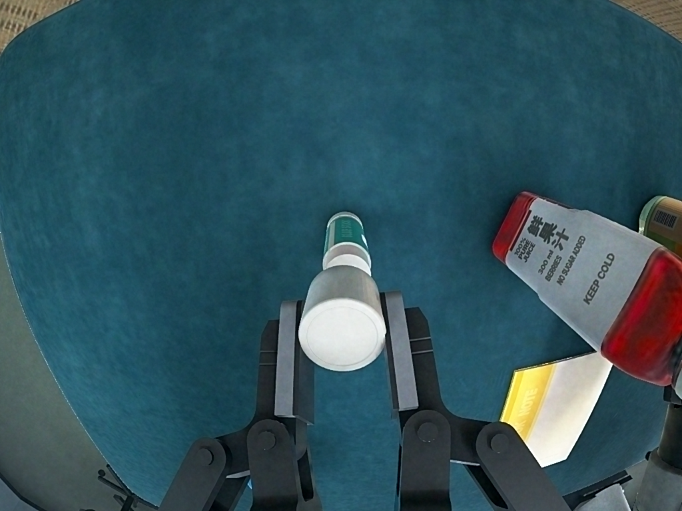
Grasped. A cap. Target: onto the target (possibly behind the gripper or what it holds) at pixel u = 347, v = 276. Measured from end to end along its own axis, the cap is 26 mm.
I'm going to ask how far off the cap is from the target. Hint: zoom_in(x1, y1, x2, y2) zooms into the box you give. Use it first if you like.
zoom_in(250, 180, 440, 370)
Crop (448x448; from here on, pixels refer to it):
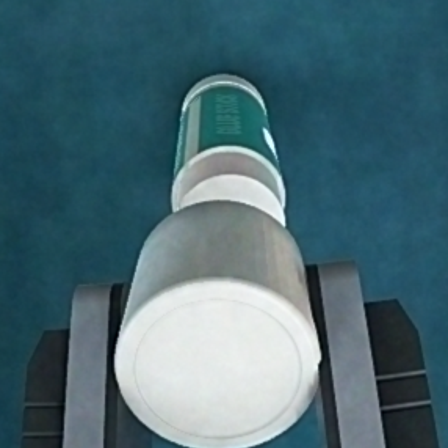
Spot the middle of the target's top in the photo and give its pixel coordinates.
x=229, y=227
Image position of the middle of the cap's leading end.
x=220, y=277
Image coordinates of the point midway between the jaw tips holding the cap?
x=224, y=346
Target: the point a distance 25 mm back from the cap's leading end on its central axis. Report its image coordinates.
x=217, y=369
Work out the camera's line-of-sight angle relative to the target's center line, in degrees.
24 deg
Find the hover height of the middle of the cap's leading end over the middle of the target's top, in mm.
36.5 mm
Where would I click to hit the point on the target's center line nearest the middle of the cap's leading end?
x=233, y=321
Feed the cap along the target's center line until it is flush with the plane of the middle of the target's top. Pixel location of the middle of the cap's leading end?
x=219, y=190
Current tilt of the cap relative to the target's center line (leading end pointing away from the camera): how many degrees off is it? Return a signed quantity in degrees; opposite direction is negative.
1
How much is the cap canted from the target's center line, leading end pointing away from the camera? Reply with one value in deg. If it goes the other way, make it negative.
1
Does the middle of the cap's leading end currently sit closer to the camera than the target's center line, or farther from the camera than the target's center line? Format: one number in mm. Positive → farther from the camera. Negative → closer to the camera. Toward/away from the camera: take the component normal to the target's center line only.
-7.7
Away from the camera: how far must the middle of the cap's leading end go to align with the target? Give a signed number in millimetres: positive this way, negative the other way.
7.7
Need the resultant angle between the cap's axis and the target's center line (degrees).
1 deg
